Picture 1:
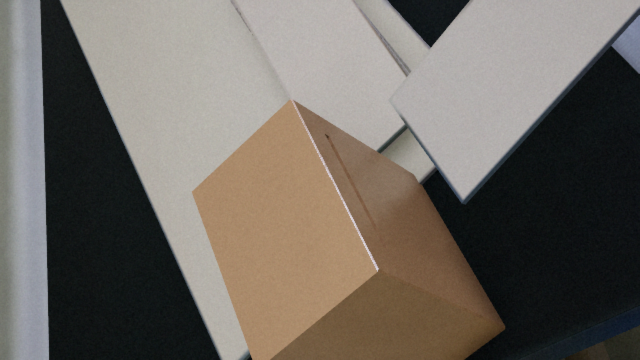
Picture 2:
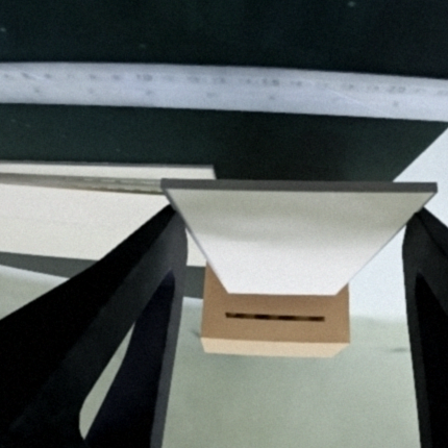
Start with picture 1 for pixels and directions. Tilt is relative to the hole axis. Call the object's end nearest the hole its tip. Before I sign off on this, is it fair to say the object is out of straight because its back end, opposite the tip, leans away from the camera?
No

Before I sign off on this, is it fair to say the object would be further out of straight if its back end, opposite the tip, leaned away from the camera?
No

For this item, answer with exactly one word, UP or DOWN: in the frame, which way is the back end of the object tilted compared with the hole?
UP

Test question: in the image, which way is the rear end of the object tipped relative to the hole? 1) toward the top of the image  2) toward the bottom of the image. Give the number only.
1

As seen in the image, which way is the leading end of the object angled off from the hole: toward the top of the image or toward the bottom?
bottom

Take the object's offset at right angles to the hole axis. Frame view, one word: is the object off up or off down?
down

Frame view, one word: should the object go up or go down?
up

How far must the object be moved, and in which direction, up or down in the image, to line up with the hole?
5.1 mm up

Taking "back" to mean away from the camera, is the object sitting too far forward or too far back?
too far back

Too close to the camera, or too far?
Too far.
